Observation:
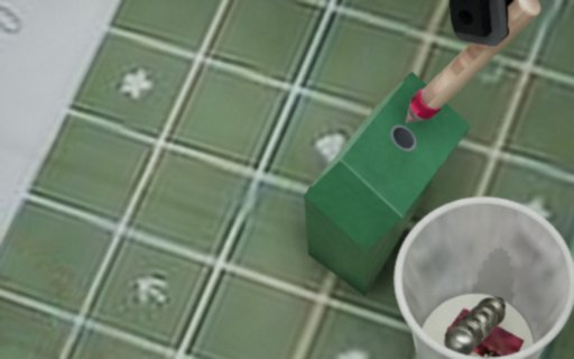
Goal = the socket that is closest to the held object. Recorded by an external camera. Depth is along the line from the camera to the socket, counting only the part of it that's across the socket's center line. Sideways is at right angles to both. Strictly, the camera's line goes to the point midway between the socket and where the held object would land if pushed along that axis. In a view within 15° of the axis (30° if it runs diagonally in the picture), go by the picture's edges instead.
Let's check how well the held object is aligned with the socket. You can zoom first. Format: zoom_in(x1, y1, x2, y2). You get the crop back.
zoom_in(390, 30, 510, 150)
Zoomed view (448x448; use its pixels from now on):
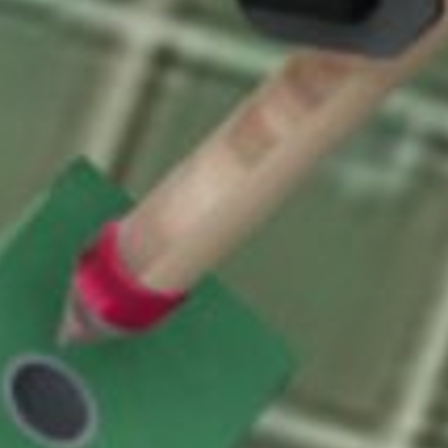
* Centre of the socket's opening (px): (49, 402)
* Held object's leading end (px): (61, 343)
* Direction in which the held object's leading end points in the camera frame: [-0.49, 0.49, 0.73]
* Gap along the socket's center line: 7 mm
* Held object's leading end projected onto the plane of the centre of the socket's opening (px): (28, 374)
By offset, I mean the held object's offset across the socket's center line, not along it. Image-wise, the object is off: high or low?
High
